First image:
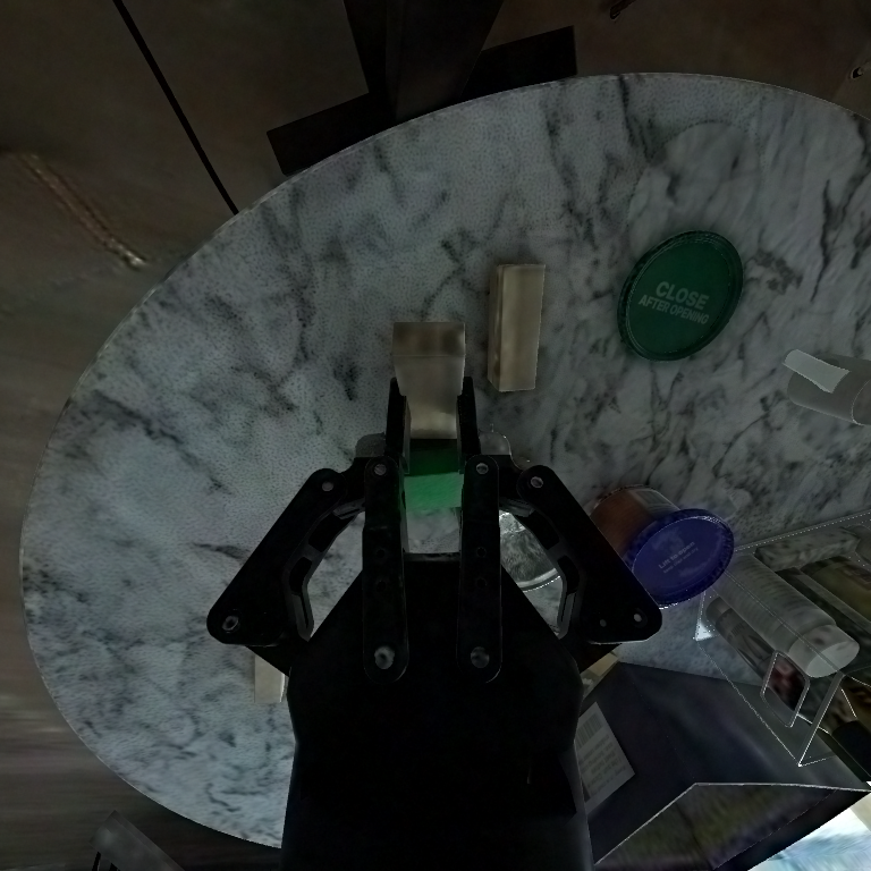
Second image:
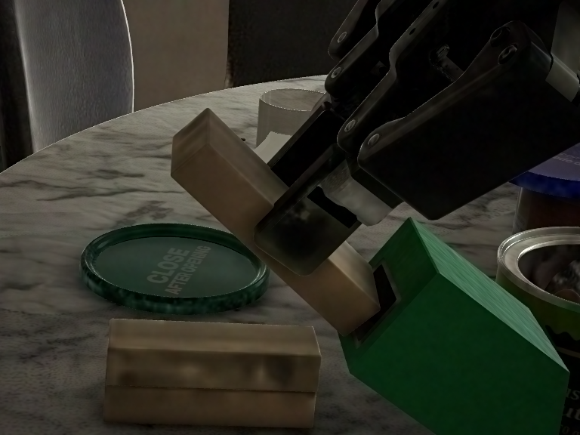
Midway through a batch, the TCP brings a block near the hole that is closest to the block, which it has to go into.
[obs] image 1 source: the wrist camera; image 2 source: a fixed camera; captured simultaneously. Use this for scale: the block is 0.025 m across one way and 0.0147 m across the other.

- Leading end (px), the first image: (433, 426)
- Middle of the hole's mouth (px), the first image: (430, 432)
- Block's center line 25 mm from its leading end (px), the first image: (432, 405)
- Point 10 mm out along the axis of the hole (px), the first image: (431, 422)
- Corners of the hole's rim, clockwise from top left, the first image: (403, 421), (453, 417), (458, 444), (406, 449)
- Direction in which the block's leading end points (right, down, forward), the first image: [0.02, 0.38, 0.93]
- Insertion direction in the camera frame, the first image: [-0.05, 0.51, 0.86]
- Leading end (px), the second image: (358, 301)
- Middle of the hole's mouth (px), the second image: (370, 301)
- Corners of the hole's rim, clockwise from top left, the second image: (381, 263), (396, 299), (358, 342), (345, 303)
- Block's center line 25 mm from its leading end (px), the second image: (305, 250)
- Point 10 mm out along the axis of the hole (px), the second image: (345, 283)
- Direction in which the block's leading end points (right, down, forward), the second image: [0.66, 0.63, 0.40]
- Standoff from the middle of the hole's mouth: 2 mm
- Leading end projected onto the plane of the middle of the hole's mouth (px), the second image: (363, 305)
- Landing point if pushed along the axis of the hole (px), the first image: (433, 428)
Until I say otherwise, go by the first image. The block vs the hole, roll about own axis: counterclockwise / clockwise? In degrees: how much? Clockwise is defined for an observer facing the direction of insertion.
8 degrees clockwise
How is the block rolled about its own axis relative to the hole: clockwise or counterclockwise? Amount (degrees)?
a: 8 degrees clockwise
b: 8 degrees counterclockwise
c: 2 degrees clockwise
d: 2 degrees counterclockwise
a
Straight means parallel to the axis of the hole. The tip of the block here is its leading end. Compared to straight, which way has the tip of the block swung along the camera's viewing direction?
Away from the camera
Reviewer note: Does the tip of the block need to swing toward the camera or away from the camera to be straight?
The tip needs to swing 9° toward the camera.
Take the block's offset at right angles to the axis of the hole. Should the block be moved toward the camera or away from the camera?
toward the camera
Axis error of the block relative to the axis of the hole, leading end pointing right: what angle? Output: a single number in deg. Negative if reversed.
3
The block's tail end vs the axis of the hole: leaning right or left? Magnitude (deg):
3 degrees left
